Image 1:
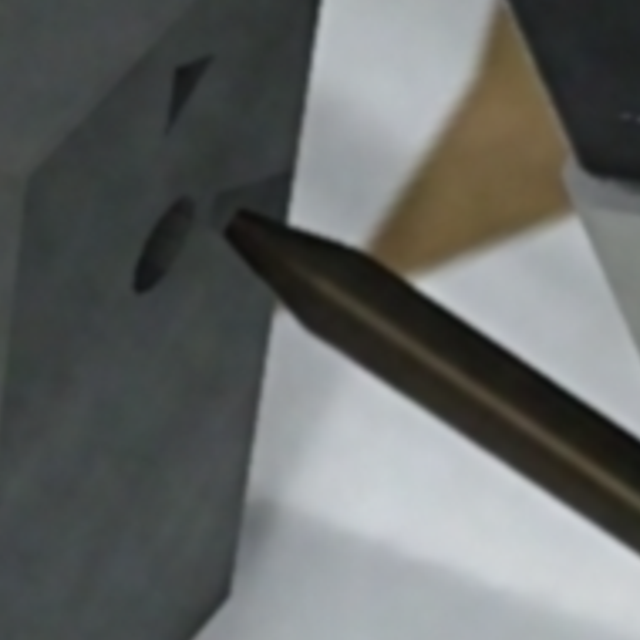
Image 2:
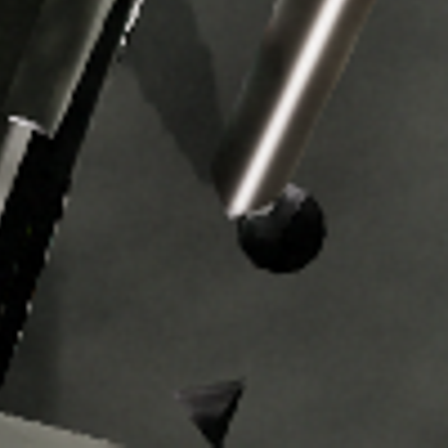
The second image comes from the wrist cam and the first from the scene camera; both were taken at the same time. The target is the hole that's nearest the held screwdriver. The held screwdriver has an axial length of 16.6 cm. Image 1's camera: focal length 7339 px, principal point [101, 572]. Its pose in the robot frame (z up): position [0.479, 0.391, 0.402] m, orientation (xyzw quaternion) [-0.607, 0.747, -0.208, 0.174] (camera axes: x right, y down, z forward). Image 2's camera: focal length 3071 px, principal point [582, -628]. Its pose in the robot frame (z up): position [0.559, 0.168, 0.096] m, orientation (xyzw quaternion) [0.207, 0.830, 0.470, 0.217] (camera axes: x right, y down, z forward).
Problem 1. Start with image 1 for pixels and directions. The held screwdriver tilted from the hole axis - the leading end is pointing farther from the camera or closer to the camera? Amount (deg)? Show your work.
If it were straight, the held screwdriver would be seen about 72° from end-on
It's seen about 80° from end-on
Its rear end leans 80 - 72 = 8° farther from the camera, so its leading end points closer to the camera
Answer: 8 degrees closer
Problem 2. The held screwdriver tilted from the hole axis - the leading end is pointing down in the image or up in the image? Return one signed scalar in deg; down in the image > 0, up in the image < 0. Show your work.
Leading end at [232, 222]
20 mm back along its center line: [516, 413]
If it were straight, that would be at [525, 382]
The difference has a component of 32.1 px down in the image
At about 17.46 px/mm, that's 32.1 / 17.46 = 1.8 mm
Its rear end leans asin(1.8 / 20) = 5° that way, so its leading end points up in the image
Answer: -5
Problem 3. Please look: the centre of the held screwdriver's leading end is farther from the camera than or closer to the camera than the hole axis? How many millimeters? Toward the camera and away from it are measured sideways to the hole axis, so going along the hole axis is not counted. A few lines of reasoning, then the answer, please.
Image 1: leading end at [232, 222], hole at [164, 244]
Image 2: leading end at [236, 203], hole at [281, 228]
Let g be the gap along the axis, d the offset away from image 1's camera, and s the offset downward in image 1
s ≈ -3.0 mm
In image 1 it looks 2.8 mm out along the axis: 0.95 g + 0.31 d = 2.8
In image 2 it looks -3.8 mm across the axis (right is positive): -0.76 d + 0.65 s = -3.8
Solving: g = 2.2 mm, d = 2.4 mm
Answer: 2.4 mm farther
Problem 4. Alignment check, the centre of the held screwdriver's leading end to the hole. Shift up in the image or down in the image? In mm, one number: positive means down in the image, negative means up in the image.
3.0
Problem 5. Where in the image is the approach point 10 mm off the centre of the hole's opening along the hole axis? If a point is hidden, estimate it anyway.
[309, 324]
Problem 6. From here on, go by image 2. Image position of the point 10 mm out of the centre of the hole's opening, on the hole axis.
[297, 202]
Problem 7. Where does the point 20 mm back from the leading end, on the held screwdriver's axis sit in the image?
[280, 102]
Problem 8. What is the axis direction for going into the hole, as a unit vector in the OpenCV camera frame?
[-0.20, 0.43, 0.88]
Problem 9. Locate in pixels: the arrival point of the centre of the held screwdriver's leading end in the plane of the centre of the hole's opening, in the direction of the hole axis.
[233, 209]
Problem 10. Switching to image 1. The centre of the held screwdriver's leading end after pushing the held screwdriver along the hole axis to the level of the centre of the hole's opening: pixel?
[200, 205]
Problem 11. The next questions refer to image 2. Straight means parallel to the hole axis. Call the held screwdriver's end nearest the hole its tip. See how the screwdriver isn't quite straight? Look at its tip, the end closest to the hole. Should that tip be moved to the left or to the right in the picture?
Right
